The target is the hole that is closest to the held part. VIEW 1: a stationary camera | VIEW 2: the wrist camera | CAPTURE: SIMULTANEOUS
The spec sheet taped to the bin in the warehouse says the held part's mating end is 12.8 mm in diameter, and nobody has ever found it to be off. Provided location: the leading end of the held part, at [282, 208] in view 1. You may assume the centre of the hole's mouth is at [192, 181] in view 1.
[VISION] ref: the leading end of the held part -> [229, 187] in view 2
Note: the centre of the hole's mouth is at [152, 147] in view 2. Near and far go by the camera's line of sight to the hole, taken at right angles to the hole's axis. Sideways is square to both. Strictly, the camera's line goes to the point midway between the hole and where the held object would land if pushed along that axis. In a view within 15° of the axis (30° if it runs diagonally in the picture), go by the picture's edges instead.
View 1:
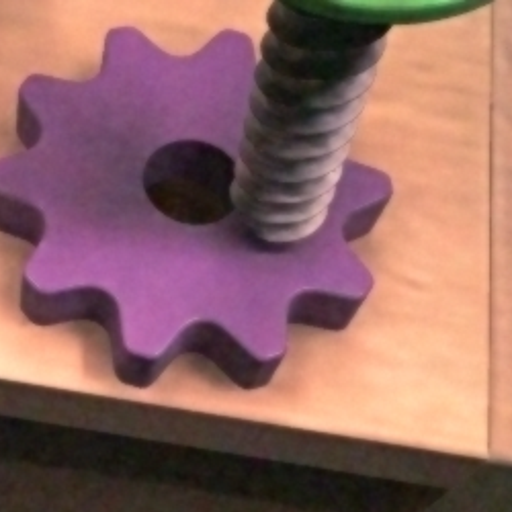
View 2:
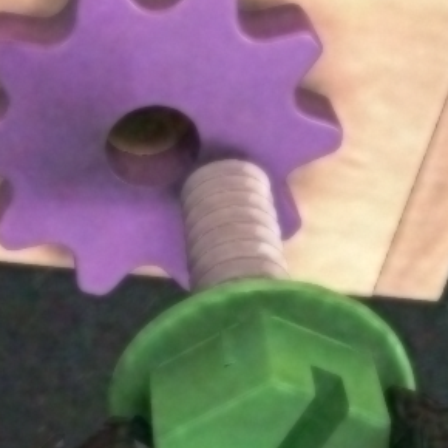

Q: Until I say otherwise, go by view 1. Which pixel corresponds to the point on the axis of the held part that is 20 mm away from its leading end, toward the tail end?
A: [314, 96]
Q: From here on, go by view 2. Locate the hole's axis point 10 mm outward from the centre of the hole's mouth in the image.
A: [161, 187]
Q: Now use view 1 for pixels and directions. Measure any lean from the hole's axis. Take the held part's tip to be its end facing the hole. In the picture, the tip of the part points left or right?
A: right
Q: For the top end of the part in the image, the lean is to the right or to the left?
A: left
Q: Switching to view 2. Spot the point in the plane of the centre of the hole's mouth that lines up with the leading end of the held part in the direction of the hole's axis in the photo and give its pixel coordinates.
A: [226, 178]
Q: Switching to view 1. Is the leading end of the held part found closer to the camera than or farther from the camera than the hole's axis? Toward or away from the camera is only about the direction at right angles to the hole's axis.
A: Closer
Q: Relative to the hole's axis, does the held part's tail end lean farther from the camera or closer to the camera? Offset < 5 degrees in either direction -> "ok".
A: ok
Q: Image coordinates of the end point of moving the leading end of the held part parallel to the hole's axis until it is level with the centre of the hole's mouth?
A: [277, 219]
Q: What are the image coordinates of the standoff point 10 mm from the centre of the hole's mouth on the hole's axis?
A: [208, 131]
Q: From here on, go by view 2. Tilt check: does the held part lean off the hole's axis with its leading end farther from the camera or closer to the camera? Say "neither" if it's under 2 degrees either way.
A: Farther
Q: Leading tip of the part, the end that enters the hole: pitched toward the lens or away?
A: Away
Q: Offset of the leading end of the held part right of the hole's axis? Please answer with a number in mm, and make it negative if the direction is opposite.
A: +8.9
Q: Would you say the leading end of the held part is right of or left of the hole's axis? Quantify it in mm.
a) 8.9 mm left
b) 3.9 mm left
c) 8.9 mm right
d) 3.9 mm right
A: c
